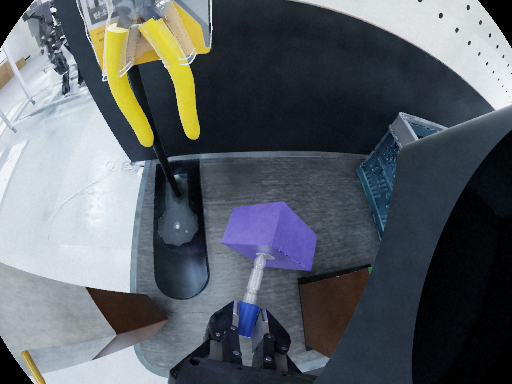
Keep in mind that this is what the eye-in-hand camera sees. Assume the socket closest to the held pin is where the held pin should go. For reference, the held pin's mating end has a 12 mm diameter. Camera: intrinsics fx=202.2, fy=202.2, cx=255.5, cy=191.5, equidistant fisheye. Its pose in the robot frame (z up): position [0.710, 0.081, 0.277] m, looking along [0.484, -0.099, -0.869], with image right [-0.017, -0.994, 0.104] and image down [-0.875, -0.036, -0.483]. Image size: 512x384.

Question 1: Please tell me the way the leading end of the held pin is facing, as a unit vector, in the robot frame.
[0.95, -0.27, -0.13]
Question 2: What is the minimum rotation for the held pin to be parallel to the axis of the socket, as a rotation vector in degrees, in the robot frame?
[-2, -7, -1]
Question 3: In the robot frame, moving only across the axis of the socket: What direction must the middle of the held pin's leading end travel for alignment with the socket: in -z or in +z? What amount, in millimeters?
Can't tell exactly from this view: somewhere between 9.0 mm -z and 10.0 mm +z. I'd look again from closer, or from another side.
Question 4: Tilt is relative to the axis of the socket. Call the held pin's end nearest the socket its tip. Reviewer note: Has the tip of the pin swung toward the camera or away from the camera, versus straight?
The tip has swung 7° away from the camera.
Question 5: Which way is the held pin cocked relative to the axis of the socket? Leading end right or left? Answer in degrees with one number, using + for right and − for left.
-1
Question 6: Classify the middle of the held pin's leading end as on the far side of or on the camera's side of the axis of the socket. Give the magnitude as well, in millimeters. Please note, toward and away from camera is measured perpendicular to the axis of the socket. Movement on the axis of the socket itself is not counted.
Unclear from this view: somewhere between 22.0 mm to the camera's side and 1.0 mm to the camera's side. I'd look again from closer, or from another side.
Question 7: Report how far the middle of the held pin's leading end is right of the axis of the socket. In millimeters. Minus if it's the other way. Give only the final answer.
-3.8
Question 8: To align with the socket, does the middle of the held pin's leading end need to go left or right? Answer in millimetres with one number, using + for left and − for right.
-3.8
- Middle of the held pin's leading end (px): [261, 254]
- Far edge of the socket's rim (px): [264, 257]
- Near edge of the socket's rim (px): [265, 254]
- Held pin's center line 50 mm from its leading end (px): [249, 300]
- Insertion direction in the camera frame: [0.27, -0.83, 0.49]
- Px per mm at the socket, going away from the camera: 0.2
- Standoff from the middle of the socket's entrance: 0.8 mm
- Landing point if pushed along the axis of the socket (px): [262, 254]
